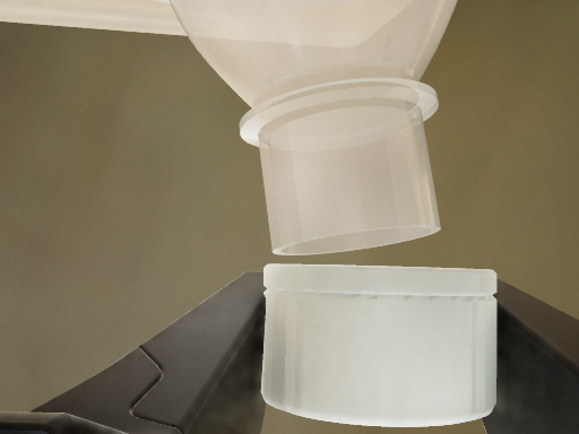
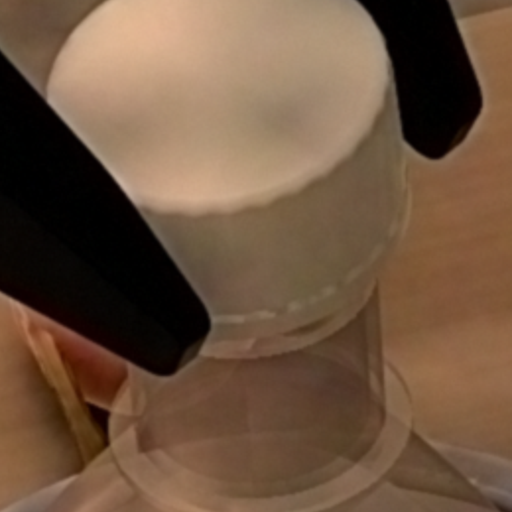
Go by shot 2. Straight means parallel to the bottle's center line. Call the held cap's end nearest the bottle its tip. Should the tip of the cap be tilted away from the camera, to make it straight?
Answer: No

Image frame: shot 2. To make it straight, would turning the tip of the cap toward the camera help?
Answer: Yes

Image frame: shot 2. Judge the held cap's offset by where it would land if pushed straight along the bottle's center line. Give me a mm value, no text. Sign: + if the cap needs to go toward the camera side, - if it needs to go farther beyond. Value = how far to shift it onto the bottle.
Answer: 4

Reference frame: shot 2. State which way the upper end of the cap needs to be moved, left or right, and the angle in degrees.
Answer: Right, 4 degrees

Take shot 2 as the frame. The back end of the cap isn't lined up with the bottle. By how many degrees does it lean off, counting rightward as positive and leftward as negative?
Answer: -4°
